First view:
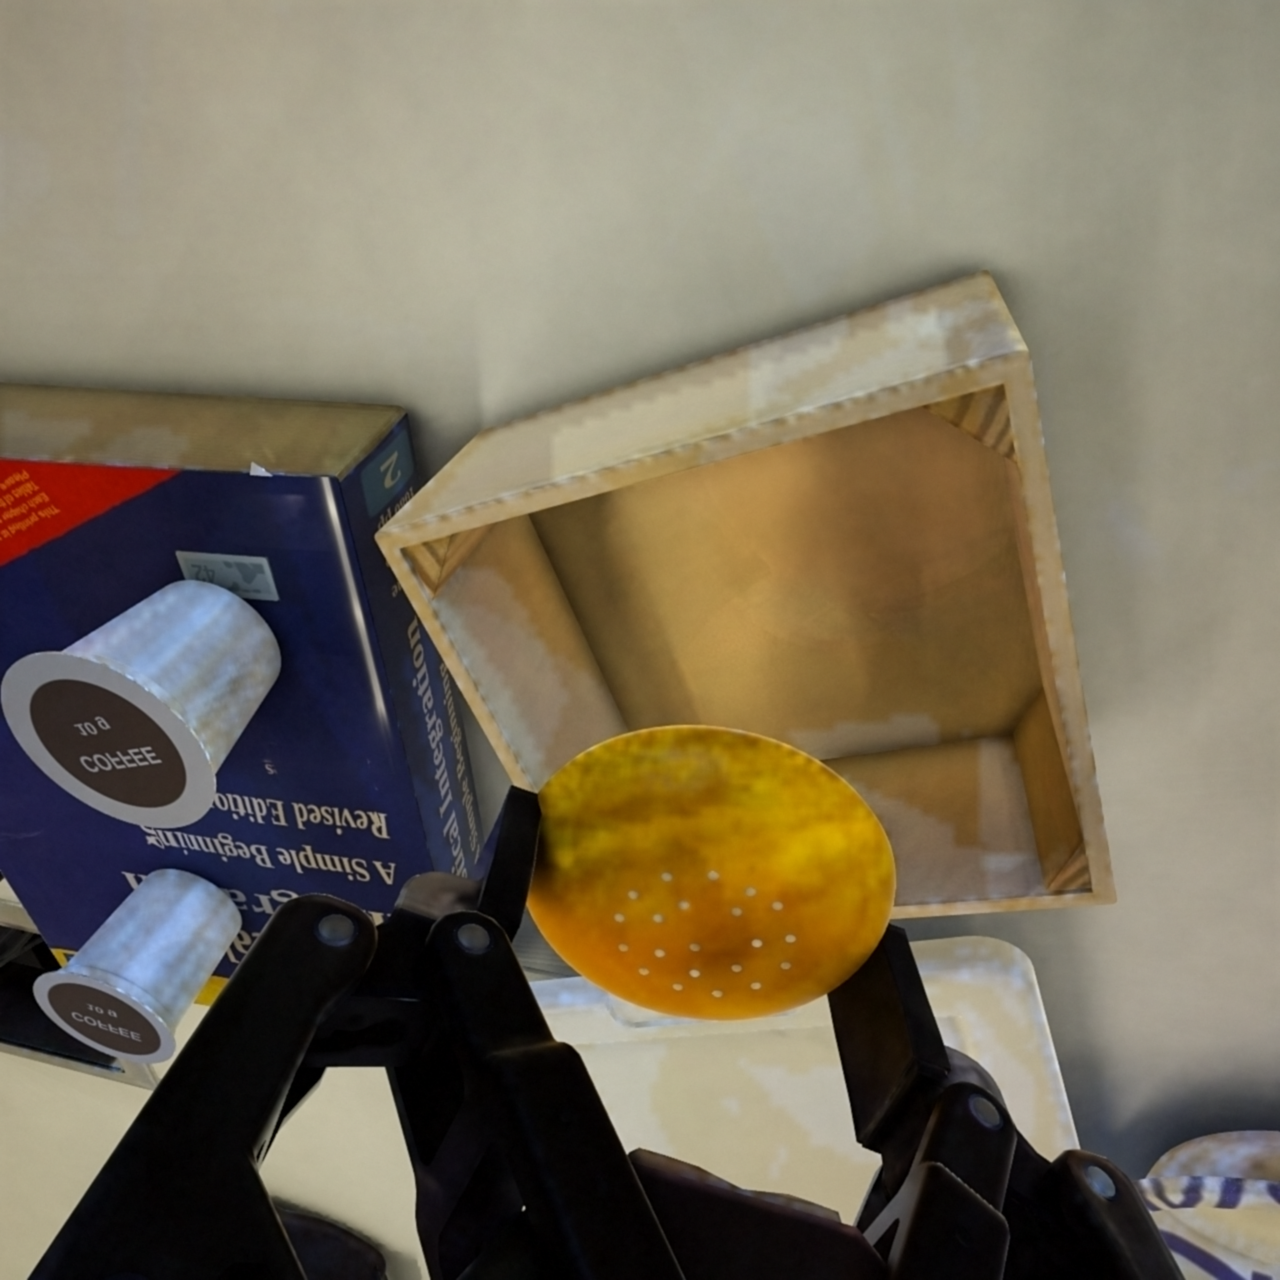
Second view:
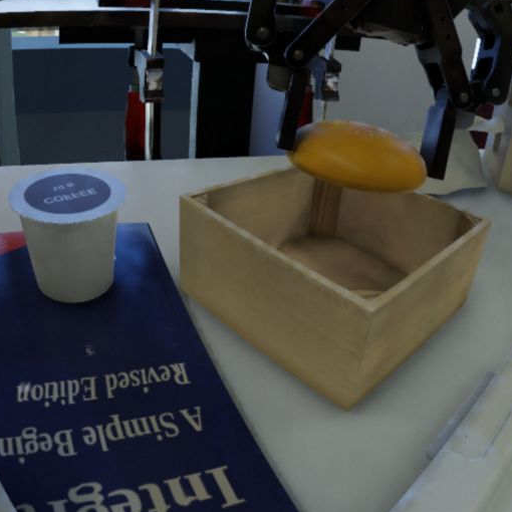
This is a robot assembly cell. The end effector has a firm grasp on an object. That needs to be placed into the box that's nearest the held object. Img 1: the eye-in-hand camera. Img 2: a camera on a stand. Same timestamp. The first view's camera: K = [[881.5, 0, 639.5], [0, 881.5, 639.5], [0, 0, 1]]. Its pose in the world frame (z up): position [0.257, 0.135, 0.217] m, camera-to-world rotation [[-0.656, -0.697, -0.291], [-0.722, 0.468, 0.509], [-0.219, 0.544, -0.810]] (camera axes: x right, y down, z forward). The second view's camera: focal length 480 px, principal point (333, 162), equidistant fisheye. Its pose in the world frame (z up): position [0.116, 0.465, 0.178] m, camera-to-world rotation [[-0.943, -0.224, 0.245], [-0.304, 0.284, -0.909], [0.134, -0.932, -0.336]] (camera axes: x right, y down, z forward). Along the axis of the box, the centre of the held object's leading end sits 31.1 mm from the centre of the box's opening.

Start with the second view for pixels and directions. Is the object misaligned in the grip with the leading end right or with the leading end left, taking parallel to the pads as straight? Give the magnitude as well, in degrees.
3° right
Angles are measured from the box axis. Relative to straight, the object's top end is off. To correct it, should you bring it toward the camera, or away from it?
toward
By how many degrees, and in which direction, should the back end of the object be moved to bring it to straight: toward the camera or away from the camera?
3°, toward the camera
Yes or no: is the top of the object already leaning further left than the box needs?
no
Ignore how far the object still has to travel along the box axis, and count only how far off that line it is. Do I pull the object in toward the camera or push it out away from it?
Push it out away from the camera, 13.3 mm.
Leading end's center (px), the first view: (703, 861)
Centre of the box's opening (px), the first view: (756, 724)
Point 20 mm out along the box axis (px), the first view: (745, 785)
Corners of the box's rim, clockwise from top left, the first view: (399, 547), (1005, 378), (1094, 893), (609, 928)
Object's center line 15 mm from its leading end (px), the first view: (697, 921)
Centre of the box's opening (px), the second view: (344, 210)
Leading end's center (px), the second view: (354, 168)
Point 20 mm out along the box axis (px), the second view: (349, 178)
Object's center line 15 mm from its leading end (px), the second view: (360, 140)
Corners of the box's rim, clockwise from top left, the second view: (189, 197), (329, 158), (483, 219), (371, 304)
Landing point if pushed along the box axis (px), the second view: (345, 221)
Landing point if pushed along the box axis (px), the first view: (725, 761)
